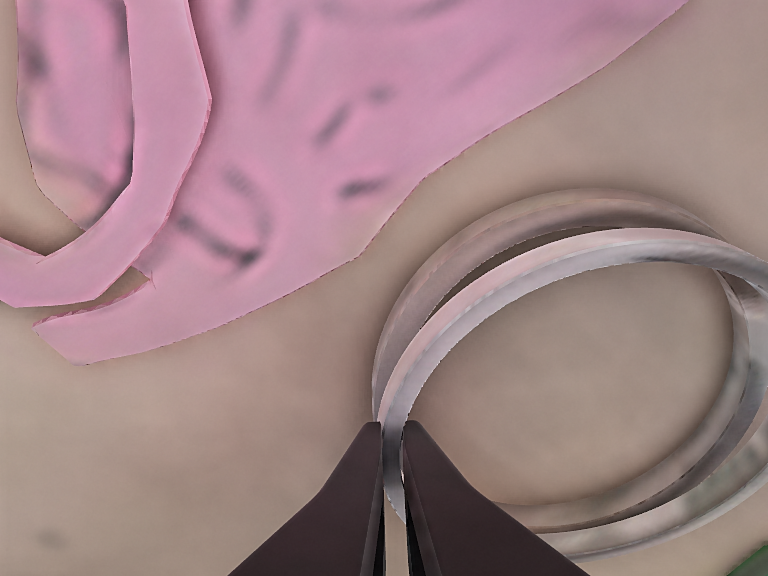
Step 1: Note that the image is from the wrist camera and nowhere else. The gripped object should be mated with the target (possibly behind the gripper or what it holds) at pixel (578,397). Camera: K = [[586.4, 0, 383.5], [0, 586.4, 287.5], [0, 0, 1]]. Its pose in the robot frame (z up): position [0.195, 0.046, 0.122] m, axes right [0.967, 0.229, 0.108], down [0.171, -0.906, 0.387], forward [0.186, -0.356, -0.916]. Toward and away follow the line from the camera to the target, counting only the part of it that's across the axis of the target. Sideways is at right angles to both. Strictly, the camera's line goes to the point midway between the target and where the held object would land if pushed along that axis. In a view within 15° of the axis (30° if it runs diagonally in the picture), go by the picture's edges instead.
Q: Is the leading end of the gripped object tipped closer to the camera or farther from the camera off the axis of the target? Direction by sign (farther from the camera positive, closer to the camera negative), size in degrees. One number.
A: -4.7
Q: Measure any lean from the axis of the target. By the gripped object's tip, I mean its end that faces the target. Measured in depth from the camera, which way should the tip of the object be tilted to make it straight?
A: Away from the camera
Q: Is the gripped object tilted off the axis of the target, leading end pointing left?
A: No
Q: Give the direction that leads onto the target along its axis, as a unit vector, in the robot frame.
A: [0.00, 0.00, -1.00]
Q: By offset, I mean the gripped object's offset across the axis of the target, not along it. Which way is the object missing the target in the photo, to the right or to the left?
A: It's missing it to the left.
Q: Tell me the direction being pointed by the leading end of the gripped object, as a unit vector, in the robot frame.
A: [0.02, 0.15, -0.99]
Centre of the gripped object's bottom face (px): (584, 417)
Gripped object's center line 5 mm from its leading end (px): (593, 435)
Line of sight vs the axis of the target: 41.0°
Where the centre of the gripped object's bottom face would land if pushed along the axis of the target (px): (570, 397)
